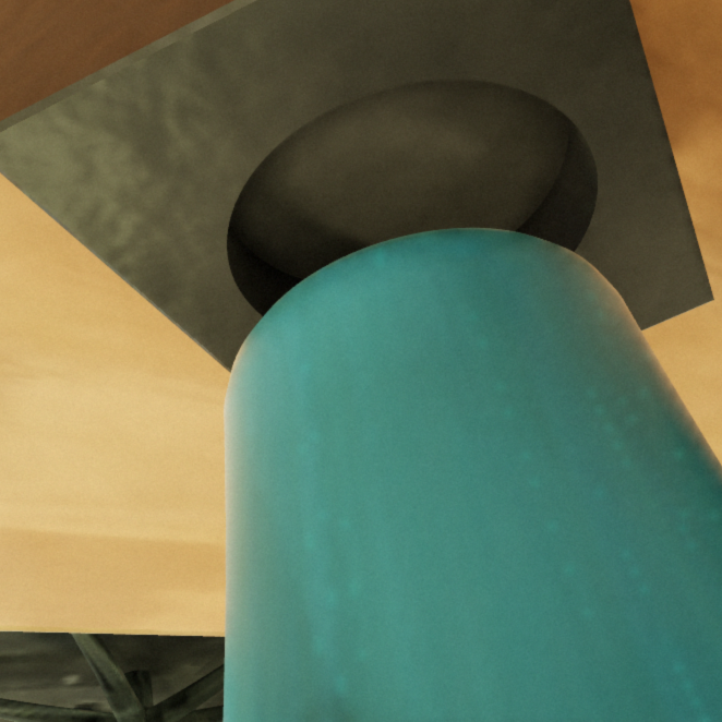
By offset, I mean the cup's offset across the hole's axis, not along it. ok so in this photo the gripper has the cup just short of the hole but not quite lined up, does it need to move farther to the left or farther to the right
farther to the right
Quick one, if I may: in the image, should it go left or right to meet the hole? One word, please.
right
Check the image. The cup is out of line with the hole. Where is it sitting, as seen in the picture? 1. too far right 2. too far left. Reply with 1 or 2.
2
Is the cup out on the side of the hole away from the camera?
No
